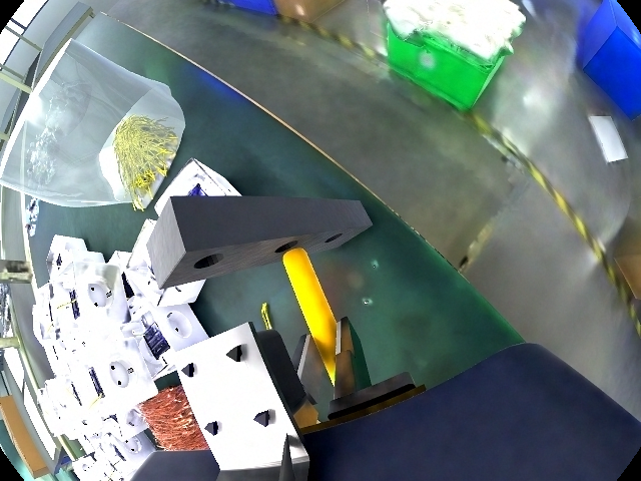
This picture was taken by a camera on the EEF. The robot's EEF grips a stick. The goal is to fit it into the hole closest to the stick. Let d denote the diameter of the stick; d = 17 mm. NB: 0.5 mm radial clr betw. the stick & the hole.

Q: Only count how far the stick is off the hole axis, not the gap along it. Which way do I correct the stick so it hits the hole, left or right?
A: left

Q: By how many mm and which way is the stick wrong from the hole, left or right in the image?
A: 2.3 mm right

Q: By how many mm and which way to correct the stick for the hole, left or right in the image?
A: 2.3 mm left

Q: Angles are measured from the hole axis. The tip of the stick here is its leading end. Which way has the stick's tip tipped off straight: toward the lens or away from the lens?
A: Away from the lens, by 11°.

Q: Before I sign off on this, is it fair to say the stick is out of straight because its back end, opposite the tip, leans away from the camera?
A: No

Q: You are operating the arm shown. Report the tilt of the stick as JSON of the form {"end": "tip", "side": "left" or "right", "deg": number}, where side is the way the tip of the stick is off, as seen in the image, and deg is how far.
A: {"end": "tip", "side": "right", "deg": 4}

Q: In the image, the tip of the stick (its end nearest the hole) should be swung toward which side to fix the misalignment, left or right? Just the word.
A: left
